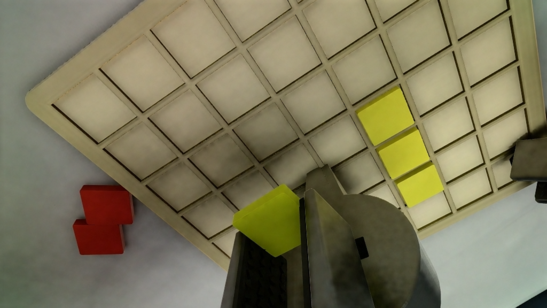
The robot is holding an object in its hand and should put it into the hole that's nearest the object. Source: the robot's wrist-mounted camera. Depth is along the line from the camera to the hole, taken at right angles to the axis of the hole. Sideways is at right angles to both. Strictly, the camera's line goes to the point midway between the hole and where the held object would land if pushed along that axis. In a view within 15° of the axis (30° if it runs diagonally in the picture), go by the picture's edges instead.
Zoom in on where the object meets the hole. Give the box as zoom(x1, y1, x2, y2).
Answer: zoom(220, 118, 410, 308)
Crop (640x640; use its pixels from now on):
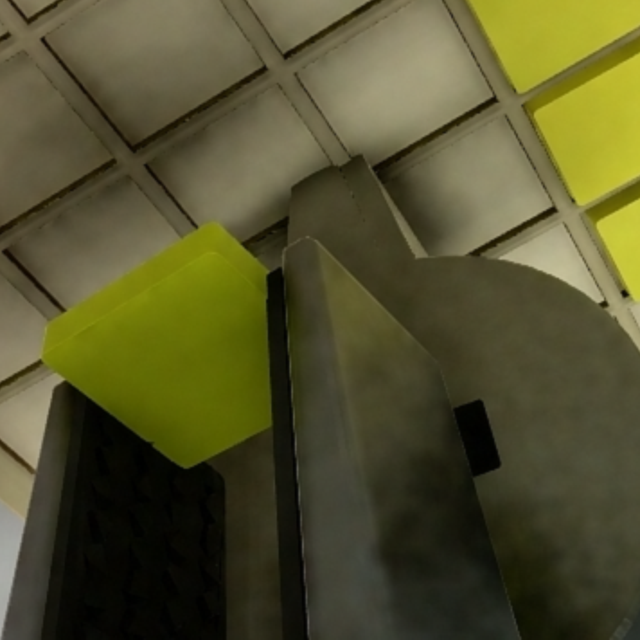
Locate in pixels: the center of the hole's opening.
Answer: (380, 471)
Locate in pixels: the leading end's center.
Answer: (267, 411)
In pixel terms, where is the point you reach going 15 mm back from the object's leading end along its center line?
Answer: (183, 341)
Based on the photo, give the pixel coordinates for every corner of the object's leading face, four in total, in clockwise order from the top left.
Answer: (185, 438), (353, 348), (358, 382), (184, 472)
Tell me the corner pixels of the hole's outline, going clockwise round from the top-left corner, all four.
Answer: (273, 475), (482, 398), (502, 467), (279, 544)
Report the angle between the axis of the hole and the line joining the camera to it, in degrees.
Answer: 39.1
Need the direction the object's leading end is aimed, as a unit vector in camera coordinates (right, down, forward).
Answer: [0.65, 0.63, 0.43]
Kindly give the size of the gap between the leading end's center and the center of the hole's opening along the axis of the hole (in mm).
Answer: 22.4
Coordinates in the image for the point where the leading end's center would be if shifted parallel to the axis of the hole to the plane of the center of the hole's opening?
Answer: (351, 508)
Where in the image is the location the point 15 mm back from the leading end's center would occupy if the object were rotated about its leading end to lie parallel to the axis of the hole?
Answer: (201, 336)
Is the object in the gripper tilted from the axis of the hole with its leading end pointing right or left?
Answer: Right
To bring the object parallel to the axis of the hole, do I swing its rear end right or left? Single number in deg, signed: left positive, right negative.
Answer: -7.1
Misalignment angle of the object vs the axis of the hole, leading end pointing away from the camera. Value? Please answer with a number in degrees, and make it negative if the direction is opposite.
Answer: -5.8
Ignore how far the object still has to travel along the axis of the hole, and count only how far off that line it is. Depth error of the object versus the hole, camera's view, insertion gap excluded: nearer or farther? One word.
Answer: nearer
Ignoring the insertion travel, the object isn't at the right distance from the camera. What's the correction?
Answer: Move it farther from the camera.
